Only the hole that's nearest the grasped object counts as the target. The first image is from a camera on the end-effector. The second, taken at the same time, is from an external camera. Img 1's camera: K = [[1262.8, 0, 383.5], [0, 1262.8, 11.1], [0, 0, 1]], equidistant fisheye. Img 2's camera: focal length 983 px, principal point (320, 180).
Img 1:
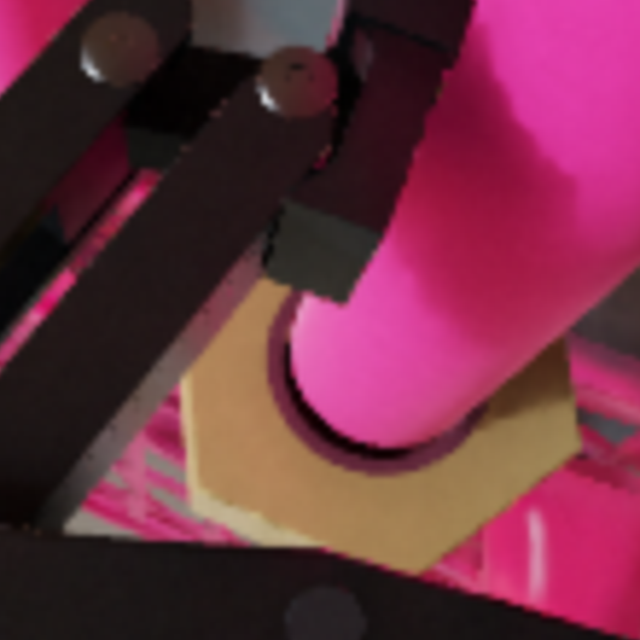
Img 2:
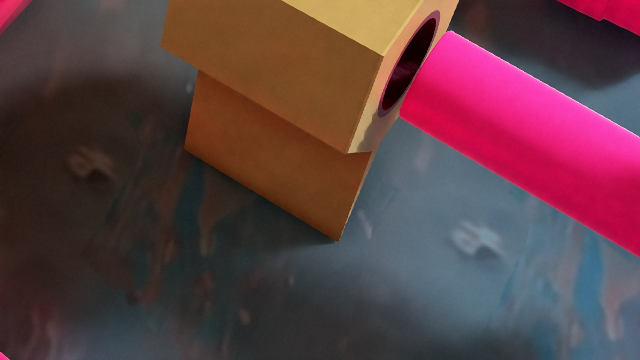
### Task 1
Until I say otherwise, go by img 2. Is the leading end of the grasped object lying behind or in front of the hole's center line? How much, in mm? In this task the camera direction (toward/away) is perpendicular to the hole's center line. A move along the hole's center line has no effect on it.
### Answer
0.6 mm behind
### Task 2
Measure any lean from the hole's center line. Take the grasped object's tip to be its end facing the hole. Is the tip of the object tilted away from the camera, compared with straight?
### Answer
No
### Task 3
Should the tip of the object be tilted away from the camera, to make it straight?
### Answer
Yes
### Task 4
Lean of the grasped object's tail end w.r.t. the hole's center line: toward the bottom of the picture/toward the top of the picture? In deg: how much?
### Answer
1.1° down
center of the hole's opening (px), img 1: (382, 361)
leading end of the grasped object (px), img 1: (388, 351)
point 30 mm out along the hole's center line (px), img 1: (424, 316)
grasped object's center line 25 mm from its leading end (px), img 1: (427, 298)
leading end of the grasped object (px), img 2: (424, 73)
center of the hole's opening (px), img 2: (409, 64)
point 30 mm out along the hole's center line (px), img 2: (511, 120)
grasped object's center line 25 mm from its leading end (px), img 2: (508, 122)
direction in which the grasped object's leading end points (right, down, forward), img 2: [-0.85, -0.51, 0.15]
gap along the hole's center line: 4.5 mm
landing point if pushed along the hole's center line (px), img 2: (409, 65)
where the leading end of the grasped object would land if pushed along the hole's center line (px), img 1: (383, 357)
